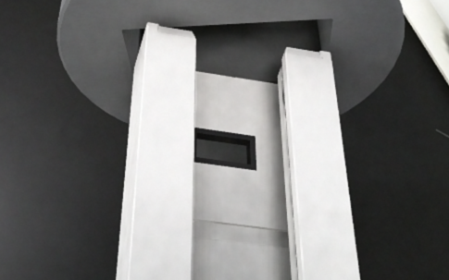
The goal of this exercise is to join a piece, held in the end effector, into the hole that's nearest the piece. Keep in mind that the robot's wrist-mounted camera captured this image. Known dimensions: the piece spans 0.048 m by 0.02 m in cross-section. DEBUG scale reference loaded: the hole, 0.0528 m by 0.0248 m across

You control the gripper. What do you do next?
Turn the piece 18 degrees anticlockwise, as seen from its back end. Then push it straight in.
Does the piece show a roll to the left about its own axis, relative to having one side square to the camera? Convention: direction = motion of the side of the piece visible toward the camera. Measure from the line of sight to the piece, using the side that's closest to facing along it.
no
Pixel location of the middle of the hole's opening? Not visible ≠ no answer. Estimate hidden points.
(227, 55)
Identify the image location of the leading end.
(230, 59)
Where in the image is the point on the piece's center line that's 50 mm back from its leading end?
(233, 241)
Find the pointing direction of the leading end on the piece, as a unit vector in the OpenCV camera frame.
[0.04, -0.81, 0.58]
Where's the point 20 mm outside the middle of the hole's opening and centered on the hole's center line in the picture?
(229, 118)
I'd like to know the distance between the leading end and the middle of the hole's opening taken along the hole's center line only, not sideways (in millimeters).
1.4 mm
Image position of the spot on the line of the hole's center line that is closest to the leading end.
(227, 59)
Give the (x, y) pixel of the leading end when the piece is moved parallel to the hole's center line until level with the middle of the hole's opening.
(229, 55)
